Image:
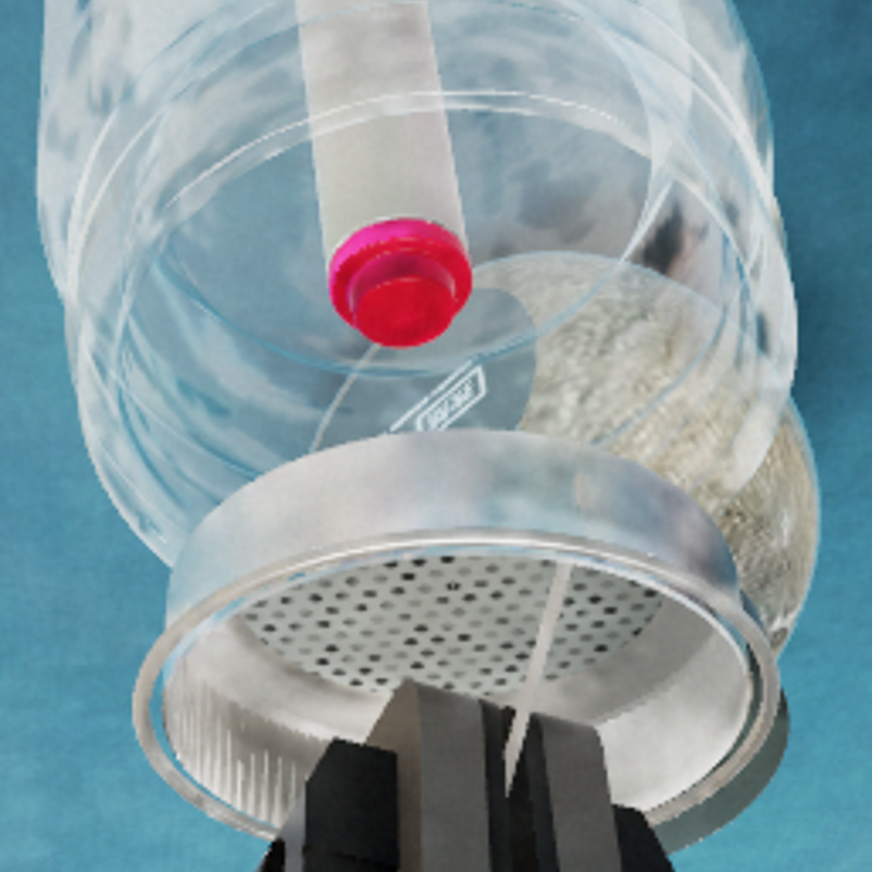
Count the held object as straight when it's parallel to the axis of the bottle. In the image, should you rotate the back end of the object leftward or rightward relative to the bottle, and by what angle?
Rightward, 5.6°
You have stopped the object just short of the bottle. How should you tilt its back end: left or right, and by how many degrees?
Right, 5.6°
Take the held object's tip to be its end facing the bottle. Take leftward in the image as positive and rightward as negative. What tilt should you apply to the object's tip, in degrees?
5.6°
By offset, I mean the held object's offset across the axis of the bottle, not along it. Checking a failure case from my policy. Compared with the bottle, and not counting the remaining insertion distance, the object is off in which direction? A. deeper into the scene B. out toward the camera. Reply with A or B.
A
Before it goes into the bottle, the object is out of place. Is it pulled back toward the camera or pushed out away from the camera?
Pushed out
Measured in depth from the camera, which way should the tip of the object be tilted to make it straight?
Away from the camera
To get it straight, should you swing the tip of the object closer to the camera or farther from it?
farther
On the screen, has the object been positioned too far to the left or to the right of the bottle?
It has been positioned too far to the left.
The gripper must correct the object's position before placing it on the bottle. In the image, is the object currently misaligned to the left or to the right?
To the left
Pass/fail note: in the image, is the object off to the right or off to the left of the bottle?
Off to the left
